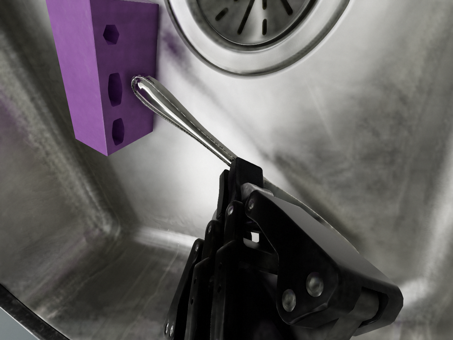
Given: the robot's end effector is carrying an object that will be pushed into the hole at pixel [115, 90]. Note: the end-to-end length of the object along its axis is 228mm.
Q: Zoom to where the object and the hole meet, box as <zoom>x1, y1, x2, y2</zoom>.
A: <zoom>90, 30, 250, 190</zoom>
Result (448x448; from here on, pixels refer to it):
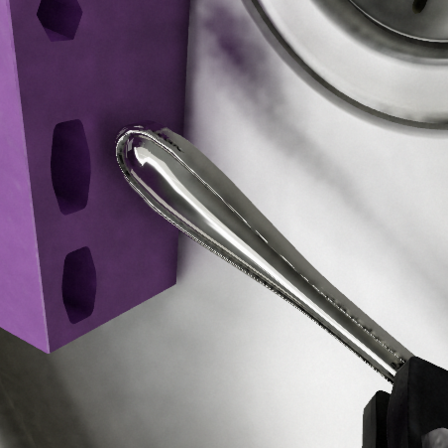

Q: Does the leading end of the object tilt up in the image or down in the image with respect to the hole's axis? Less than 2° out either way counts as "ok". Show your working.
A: Leading end at (121, 135)
50 mm back along its center line: (278, 265)
If it were straight, that would be at (290, 213)
The difference has a component of 51.7 px down in the image
At about 4.14 px/mm, that's 51.7 / 4.14 = 12.5 mm
Its tail end leans asin(12.5 / 50) = 14° that way, so its leading end points up in the image
So: up

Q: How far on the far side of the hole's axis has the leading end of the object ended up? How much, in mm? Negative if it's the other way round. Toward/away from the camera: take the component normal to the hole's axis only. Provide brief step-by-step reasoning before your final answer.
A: Leading end at (121, 135), hole at (71, 168)
Gap along the axis ≈ 3.0 mm
Pushed straight in, it lands at (111, 131)
Its miss has a component of 24.6 px away from the camera
Scale that way ≈ 3.11 px/mm
Offset = 24.6 / 3.11 = 7.9 mm
So: 7.9

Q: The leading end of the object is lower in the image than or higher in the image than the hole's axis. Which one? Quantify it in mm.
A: higher, 12.4 mm

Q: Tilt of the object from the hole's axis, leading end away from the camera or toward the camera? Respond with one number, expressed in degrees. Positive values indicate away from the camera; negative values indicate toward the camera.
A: -13

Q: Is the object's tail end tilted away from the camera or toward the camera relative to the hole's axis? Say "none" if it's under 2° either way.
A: away
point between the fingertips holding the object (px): (420, 397)
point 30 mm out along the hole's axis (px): (172, 217)
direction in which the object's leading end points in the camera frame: [-0.77, -0.63, -0.07]
